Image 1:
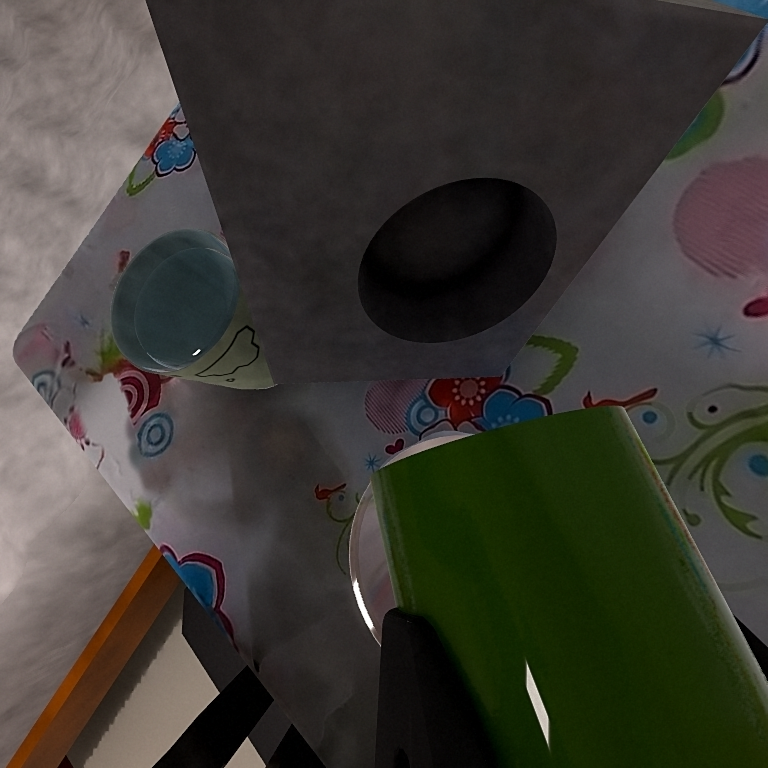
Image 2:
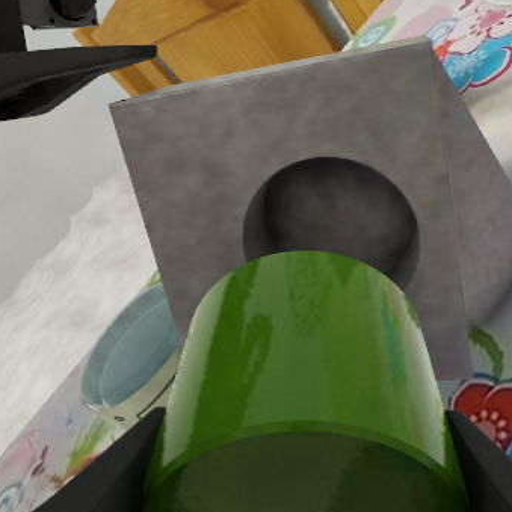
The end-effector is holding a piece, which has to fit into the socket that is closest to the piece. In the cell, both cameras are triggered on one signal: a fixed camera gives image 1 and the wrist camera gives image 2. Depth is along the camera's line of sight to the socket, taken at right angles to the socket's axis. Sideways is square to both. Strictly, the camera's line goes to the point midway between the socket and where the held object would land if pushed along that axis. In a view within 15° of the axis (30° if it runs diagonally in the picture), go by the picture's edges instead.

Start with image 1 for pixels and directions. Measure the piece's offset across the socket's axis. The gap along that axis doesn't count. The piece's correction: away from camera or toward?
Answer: Toward the camera.
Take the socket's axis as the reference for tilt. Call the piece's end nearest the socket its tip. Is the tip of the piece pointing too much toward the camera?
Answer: Yes
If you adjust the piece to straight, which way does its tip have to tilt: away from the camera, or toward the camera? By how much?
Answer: Away from the camera, 11 degrees
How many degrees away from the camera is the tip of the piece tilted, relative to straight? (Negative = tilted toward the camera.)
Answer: -11°
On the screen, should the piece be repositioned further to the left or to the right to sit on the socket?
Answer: It should be repositioned further to the right.
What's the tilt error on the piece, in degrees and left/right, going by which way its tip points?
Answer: 3° left
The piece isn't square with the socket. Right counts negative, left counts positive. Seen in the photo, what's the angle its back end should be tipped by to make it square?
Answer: 3°
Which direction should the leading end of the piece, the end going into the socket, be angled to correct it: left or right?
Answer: right
